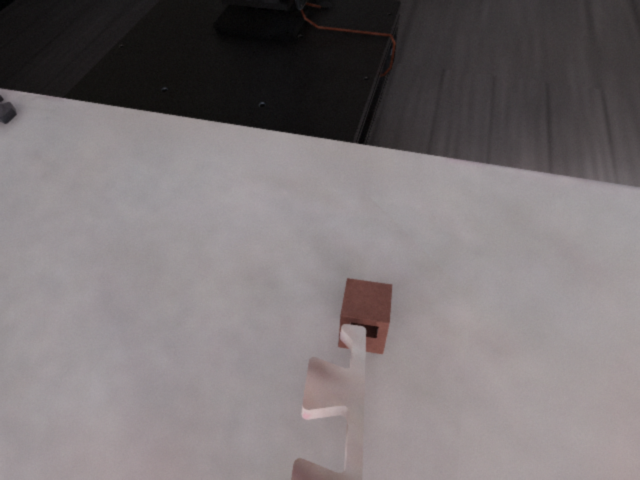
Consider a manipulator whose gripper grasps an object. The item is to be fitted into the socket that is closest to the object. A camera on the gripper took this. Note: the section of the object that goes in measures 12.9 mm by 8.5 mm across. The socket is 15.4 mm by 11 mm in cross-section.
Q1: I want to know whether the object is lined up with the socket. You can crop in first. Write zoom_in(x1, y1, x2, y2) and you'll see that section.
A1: zoom_in(290, 280, 430, 420)
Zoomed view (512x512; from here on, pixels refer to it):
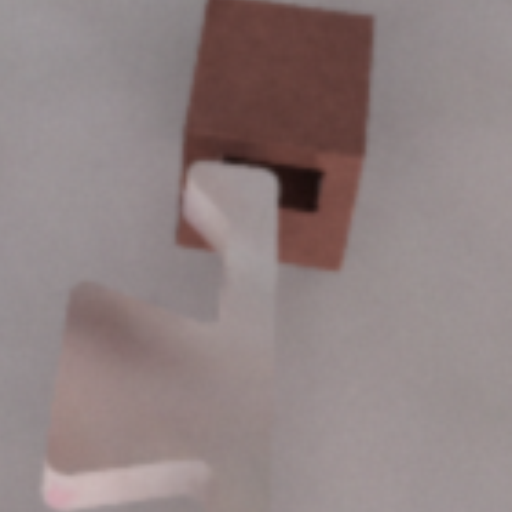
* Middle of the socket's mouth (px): (269, 184)
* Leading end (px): (230, 183)
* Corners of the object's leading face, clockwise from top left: (190, 158), (277, 170), (268, 206), (184, 195)
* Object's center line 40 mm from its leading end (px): (216, 441)
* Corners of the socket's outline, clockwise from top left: (220, 154), (324, 170), (316, 213), (216, 197)
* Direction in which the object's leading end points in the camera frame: [0.10, -0.63, 0.77]
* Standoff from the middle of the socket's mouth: 6 mm
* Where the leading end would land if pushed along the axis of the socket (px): (235, 146)
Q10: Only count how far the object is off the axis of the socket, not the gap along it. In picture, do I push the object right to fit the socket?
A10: Yes
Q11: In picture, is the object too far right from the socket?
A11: No
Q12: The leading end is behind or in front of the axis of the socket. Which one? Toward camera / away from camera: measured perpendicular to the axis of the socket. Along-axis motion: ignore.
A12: In front
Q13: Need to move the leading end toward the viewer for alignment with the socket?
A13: No
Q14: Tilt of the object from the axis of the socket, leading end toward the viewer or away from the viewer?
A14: Away
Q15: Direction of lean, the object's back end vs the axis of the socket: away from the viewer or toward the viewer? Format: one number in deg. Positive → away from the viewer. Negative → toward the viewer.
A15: -3
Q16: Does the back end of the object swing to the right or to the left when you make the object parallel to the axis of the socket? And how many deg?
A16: Left, 4 deg
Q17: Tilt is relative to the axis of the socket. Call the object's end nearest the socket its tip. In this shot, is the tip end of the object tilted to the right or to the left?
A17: It's tilted to the left.
